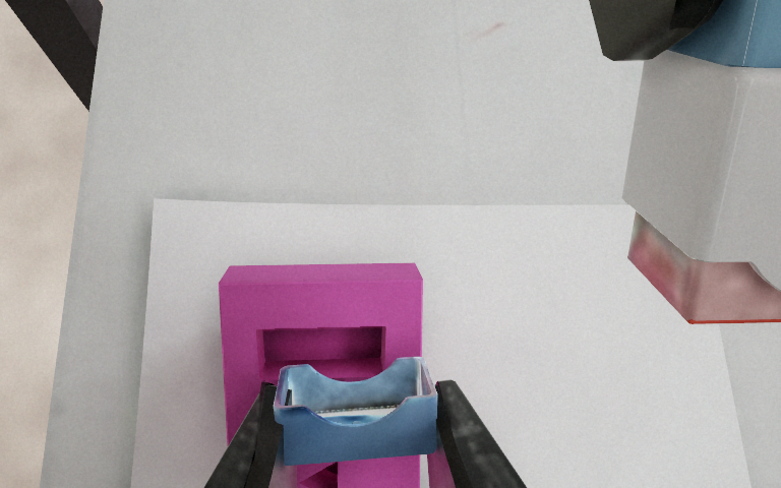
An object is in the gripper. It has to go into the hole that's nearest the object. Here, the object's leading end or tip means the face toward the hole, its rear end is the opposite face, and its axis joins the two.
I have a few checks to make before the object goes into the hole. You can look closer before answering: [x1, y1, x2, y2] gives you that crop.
[170, 138, 520, 488]
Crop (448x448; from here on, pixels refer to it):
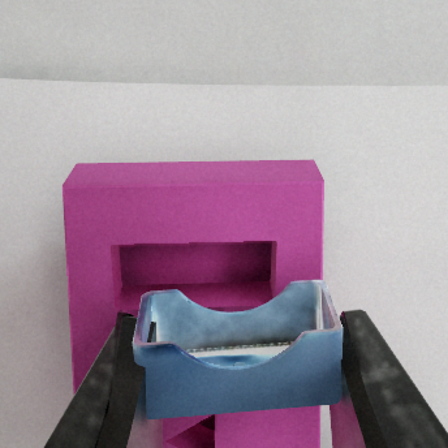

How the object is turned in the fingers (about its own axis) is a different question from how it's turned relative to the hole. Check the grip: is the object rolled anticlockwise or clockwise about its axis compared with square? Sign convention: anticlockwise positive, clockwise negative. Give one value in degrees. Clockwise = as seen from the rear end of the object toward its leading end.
1

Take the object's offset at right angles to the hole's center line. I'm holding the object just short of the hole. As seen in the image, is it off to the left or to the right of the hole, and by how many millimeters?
To the right, 5.7 mm

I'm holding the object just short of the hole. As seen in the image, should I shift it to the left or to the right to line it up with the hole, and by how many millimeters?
To the left, 5.7 mm

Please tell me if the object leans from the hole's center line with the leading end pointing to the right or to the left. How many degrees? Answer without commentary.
0 deg

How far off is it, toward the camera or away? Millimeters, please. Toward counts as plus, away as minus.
+0.8 mm

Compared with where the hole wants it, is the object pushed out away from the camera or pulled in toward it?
Pulled in

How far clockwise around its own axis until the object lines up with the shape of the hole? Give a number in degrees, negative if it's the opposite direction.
2

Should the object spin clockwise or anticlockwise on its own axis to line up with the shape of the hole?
Clockwise

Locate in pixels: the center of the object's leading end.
(236, 318)

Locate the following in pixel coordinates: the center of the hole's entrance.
(194, 275)

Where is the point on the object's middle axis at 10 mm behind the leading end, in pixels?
(239, 354)

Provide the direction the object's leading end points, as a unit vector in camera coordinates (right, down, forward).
[-0.09, -0.21, 0.97]

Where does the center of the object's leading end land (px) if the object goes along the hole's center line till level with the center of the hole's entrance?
(233, 269)

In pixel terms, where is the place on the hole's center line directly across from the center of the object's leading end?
(192, 325)
